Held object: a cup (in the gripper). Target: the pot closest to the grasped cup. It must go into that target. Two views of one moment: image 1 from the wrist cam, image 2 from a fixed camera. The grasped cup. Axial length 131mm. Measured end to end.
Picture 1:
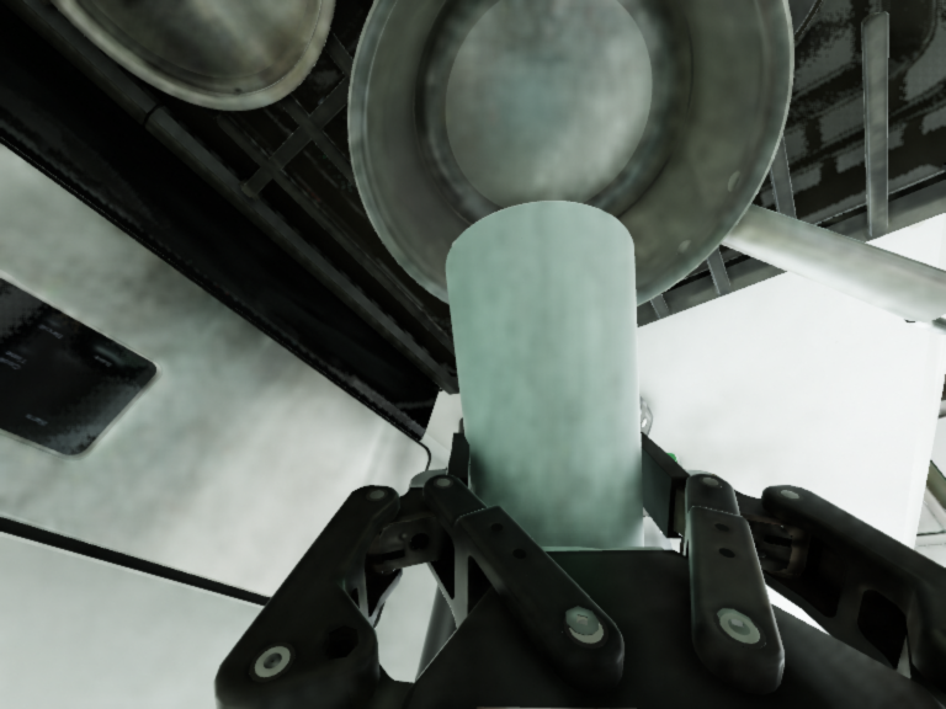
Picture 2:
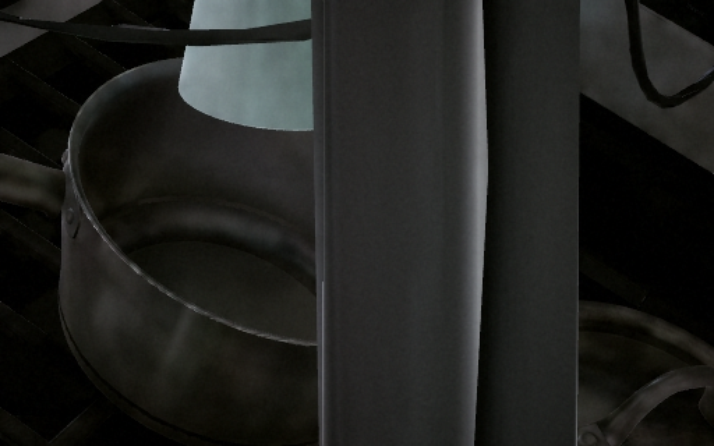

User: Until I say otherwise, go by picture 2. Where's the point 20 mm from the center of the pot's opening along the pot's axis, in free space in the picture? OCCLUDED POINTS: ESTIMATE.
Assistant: (292, 156)

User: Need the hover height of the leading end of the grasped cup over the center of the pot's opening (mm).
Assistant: 28.7 mm

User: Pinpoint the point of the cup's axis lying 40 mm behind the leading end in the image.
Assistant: (283, 11)

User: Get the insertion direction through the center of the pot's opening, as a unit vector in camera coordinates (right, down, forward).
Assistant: [-0.33, 0.72, 0.61]

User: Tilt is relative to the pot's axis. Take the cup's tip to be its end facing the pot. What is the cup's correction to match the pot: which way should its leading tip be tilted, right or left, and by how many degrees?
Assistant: Left, 16 degrees

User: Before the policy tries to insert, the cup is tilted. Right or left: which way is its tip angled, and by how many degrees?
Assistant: Right, 16 degrees

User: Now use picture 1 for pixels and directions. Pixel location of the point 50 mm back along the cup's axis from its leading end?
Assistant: (543, 363)

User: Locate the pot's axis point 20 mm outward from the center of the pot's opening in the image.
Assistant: (549, 198)

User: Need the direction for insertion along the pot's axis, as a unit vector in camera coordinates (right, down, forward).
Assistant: [0.10, -0.72, 0.69]

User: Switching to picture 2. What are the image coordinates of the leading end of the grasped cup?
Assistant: (276, 95)

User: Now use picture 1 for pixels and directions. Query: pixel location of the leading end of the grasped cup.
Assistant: (536, 270)

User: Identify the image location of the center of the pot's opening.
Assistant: (548, 180)

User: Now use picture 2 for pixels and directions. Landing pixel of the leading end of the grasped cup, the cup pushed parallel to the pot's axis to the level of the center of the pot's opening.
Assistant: (258, 142)

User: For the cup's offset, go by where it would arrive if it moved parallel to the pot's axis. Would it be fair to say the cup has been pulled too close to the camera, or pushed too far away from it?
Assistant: pushed

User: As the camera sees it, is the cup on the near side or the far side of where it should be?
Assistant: the far side

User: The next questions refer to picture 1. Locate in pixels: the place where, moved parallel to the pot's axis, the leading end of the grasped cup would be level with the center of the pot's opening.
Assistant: (535, 240)

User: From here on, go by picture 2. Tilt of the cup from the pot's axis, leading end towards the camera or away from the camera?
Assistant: Towards

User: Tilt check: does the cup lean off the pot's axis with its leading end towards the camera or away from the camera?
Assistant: Towards

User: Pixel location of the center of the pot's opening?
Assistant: (279, 188)
